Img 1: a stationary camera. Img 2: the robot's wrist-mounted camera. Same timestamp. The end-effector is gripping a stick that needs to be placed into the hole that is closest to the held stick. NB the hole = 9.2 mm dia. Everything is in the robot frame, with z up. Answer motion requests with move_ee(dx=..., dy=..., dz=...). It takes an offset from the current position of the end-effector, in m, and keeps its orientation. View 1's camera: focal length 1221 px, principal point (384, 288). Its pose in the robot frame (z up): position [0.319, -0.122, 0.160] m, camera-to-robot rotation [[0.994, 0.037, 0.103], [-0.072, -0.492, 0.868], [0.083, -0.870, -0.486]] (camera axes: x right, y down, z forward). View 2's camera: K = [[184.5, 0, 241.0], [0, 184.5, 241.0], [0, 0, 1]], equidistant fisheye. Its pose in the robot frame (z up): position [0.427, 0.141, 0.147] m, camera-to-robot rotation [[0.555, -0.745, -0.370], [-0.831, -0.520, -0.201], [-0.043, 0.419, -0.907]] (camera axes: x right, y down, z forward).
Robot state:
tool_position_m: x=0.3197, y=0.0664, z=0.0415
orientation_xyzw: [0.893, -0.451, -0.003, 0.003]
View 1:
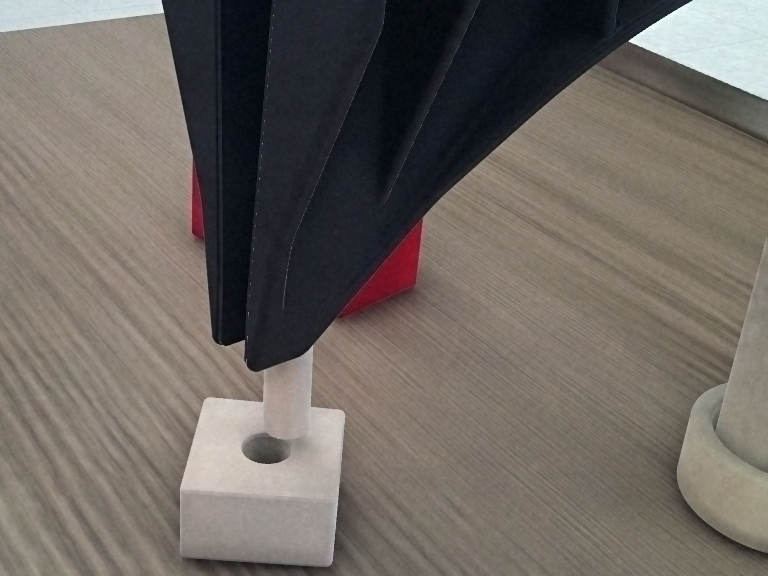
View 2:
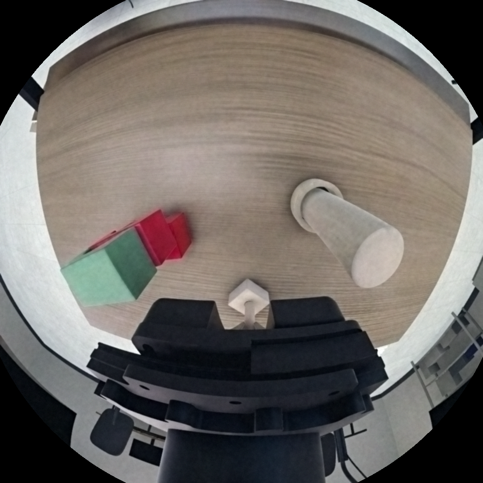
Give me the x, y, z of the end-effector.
x=0.3197, y=0.0664, z=0.0415

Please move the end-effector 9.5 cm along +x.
move_ee(dx=0.0950, dy=0.0000, dz=0.0000)

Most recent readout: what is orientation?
[0.893, -0.451, -0.003, 0.003]
